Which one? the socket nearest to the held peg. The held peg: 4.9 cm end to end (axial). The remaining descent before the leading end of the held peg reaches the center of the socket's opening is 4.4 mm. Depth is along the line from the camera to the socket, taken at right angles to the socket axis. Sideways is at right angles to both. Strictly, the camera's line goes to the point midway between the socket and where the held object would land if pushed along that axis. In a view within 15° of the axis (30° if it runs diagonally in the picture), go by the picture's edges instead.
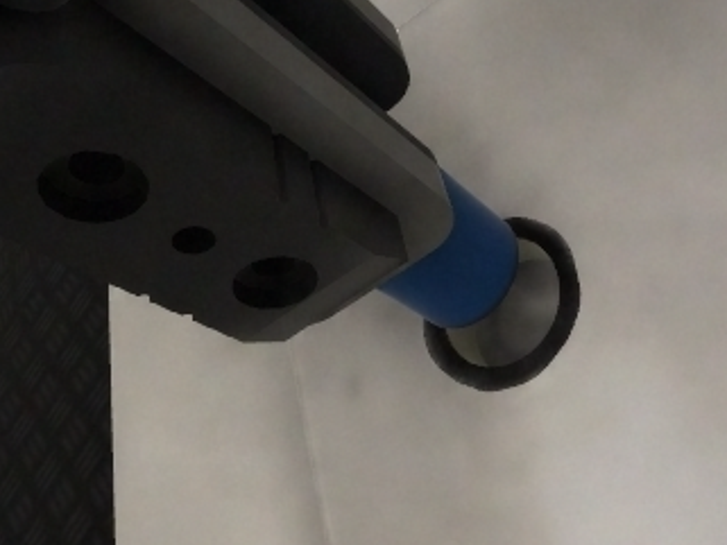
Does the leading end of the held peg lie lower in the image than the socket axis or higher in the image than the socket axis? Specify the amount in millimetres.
higher, 1.0 mm

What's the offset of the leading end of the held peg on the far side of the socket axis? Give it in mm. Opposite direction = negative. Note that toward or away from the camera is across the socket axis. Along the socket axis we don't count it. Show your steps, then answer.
Leading end at (467, 270), socket at (498, 299)
Gap along the axis ≈ 4.4 mm
Pushed straight in, it lands at (484, 281)
Its miss has a component of 20.3 px away from the camera
Scale that way ≈ 6.46 px/mm
Offset = 20.3 / 6.46 = 3.1 mm
=> 3.1

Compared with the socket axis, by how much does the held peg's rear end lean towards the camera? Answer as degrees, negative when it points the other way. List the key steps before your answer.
Leading end at (467, 270)
10 mm back along its center line: (420, 237)
If it were straight, that would be at (424, 243)
The difference has a component of 6.4 px away from the camera
At about 6.48 px/mm, that's 6.4 / 6.48 = 1.0 mm
Its rear end leans asin(1.0 / 10) = 6° that way, so its leading end points towards the camera
=> -6
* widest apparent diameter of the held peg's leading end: 124 px
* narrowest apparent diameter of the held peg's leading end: 92 px
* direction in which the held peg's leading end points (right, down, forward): [0.57, 0.49, 0.66]
